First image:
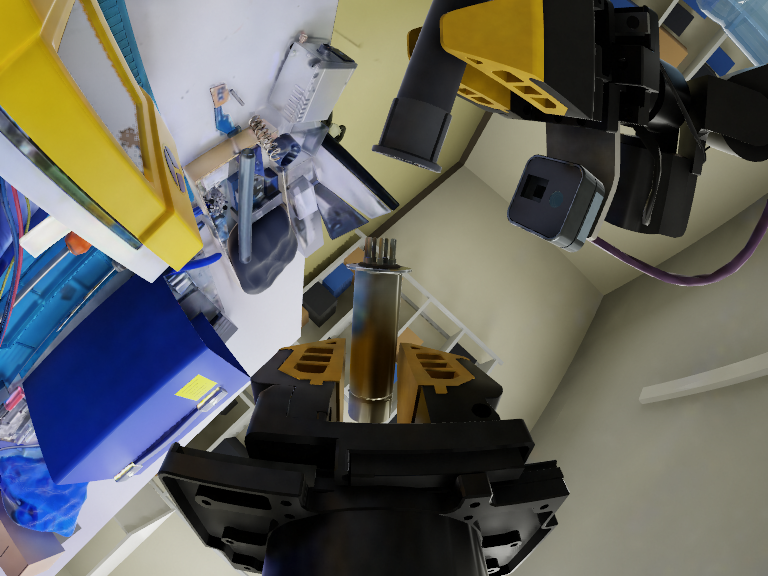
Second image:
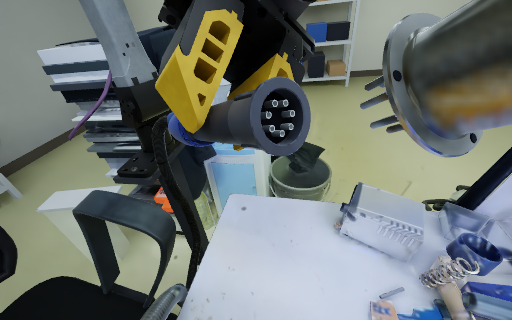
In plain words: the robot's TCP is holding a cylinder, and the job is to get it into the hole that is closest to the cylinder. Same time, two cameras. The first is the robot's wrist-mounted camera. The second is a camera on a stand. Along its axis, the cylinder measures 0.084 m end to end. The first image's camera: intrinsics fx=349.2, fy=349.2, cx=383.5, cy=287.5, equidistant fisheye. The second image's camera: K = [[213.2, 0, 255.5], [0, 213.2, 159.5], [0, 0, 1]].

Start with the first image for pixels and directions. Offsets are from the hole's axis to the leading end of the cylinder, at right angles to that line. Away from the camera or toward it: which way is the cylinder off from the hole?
away

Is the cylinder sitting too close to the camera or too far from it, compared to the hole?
Too far

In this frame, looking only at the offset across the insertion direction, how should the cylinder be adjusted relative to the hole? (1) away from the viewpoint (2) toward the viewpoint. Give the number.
2

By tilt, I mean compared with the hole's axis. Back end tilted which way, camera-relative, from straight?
Toward the camera.

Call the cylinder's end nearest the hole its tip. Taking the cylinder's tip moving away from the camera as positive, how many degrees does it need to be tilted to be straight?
-12.0°

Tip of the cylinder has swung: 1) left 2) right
1

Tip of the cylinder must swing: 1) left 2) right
2

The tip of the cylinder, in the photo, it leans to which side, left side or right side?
left
